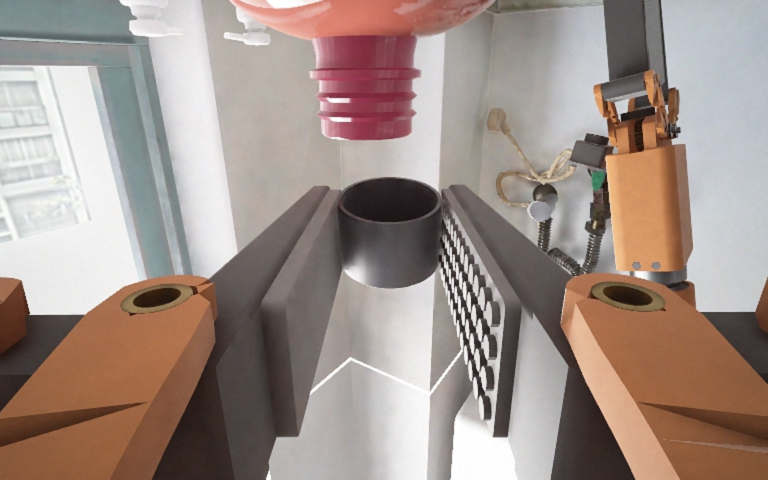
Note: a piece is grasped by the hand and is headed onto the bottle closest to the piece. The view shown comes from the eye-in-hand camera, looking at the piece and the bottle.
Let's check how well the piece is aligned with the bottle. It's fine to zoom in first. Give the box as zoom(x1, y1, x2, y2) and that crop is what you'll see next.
zoom(280, 60, 550, 330)
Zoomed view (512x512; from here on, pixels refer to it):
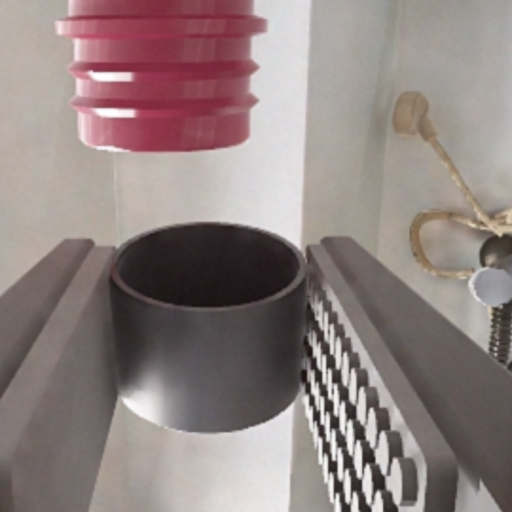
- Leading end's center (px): x=207, y=261
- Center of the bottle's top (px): x=165, y=140
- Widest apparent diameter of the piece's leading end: 204 px
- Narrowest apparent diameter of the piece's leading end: 92 px
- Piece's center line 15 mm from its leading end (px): x=207, y=359
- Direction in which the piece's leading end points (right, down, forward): [0.00, -0.85, -0.53]
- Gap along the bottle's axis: 14.4 mm
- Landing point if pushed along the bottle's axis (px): x=207, y=147
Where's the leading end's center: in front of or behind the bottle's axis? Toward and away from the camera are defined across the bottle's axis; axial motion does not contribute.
In front
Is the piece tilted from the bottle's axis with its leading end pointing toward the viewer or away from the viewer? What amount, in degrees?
Toward, 11°
